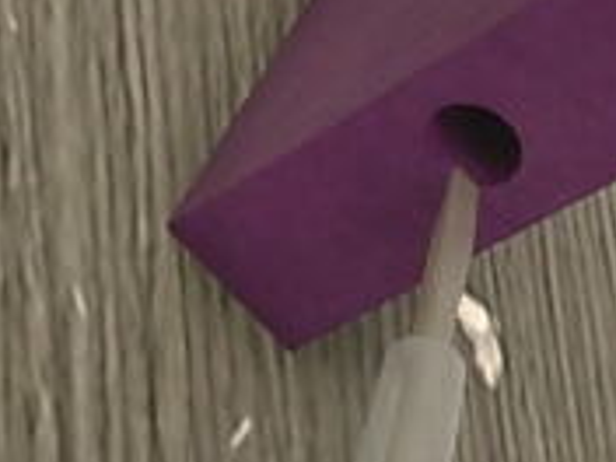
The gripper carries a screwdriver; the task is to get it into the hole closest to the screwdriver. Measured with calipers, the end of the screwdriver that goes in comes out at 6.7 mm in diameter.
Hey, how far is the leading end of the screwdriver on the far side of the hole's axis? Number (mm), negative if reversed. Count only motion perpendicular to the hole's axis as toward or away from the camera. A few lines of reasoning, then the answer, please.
Leading end at (466, 179), hole at (473, 145)
Gap along the axis ≈ 2.1 mm
Pushed straight in, it lands at (474, 164)
Its miss has a component of 16.1 px further from the camera
Scale that way ≈ 8.97 px/mm
Offset = 16.1 / 8.97 = 1.8 mm
=> 1.8

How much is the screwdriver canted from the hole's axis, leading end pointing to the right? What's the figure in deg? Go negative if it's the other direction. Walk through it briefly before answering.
Leading end at (466, 179)
30 mm back along its center line: (412, 425)
If it were straight, that would be at (344, 422)
The difference has a component of 62.0 px to the right
At about 13.52 px/mm, that's 62.0 / 13.52 = 4.6 mm
Its back end leans asin(4.6 / 30) = 9° that way, so its leading end points to the left
=> -9

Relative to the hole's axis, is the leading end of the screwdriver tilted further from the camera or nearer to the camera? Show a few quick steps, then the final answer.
If it were straight, the screwdriver would be seen about 42° from end-on
It's seen about 38° from end-on
Its back end leans 42 - 38 = 4° nearer to the camera, so its leading end points further from the camera
=> further
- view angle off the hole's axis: 42°
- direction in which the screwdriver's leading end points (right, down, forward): [0.16, -0.63, 0.76]
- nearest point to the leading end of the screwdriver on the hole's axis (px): (465, 160)
